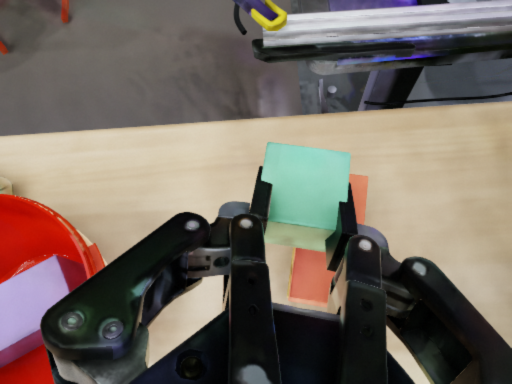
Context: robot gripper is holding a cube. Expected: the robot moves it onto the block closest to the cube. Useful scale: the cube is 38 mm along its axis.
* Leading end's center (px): (294, 213)
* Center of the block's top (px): (331, 233)
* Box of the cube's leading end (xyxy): [253, 176, 333, 252]
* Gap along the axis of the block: 26.7 mm
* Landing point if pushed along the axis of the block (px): (292, 226)
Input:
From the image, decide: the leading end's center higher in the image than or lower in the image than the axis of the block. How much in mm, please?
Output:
Higher, 4.5 mm
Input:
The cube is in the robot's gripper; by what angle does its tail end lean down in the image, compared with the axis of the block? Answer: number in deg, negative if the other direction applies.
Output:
-1
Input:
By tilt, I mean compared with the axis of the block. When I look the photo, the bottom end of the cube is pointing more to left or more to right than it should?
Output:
left
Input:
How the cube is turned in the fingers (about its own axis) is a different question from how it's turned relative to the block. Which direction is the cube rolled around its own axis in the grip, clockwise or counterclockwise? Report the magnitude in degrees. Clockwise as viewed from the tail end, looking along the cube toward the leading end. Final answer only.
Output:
Counterclockwise, 1 deg
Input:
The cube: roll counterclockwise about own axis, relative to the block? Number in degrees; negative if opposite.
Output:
1
